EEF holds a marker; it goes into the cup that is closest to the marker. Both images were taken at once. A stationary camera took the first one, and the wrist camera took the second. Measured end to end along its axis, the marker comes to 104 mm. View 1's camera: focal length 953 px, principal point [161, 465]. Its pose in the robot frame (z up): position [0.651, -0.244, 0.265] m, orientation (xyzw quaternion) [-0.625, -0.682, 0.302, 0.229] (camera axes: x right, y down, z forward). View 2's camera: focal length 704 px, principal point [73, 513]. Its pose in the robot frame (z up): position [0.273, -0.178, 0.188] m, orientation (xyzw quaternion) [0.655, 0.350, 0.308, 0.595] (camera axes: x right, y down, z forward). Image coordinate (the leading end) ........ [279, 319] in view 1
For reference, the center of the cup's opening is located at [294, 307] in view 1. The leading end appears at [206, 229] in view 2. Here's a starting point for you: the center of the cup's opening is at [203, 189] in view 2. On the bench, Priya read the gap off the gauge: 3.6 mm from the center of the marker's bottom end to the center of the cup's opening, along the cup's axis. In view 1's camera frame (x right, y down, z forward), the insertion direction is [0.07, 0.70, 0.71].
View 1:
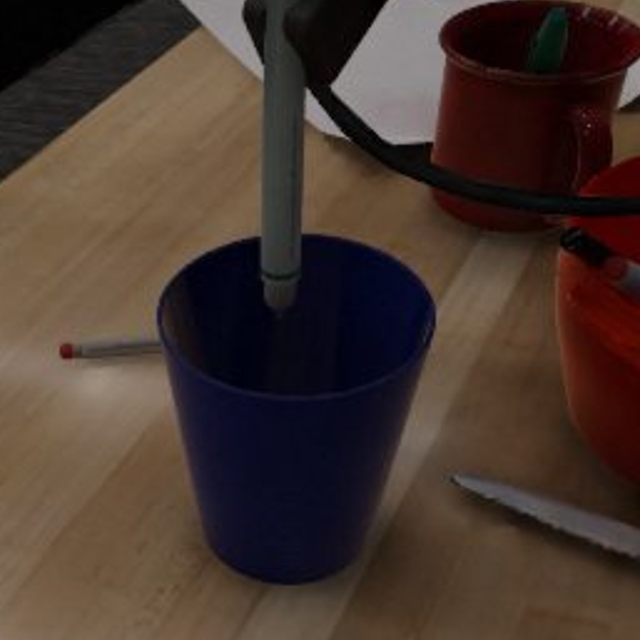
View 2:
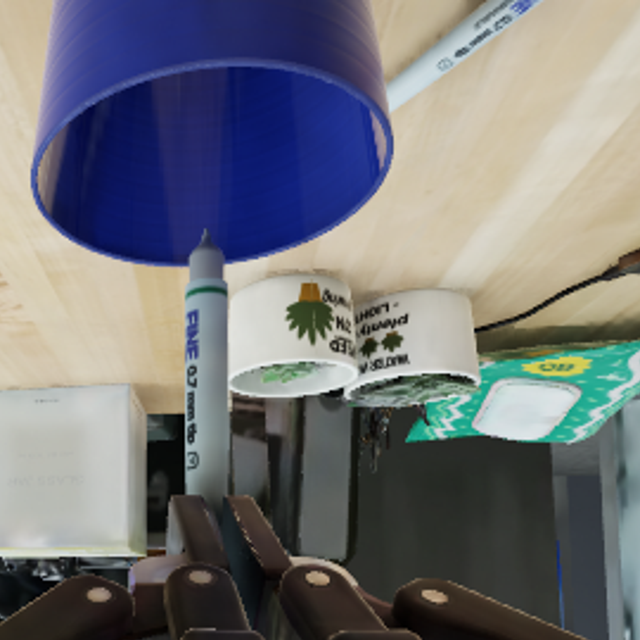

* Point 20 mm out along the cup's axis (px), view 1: [296, 249]
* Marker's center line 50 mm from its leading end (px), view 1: [283, 156]
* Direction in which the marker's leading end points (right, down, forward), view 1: [0.07, 0.70, 0.71]
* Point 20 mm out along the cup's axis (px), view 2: [204, 271]
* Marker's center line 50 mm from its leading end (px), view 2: [207, 425]
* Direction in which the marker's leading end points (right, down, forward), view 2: [0.02, -0.99, 0.10]
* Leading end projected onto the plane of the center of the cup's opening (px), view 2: [206, 215]
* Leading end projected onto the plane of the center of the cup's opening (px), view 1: [278, 330]
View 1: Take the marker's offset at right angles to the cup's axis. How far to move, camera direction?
11 mm away from the camera.
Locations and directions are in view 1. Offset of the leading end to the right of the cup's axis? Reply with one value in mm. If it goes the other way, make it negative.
-4
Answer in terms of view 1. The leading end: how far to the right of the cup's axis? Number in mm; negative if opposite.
-4
